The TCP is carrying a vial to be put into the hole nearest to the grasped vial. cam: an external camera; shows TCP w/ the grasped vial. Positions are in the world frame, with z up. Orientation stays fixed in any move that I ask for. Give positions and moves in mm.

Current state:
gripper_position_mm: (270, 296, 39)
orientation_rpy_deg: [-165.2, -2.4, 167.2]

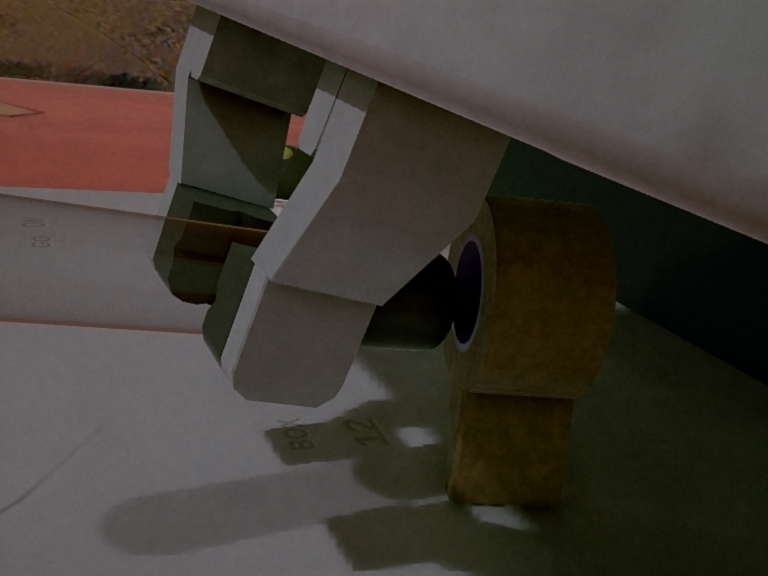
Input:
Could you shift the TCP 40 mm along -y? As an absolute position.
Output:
(270, 256, 39)
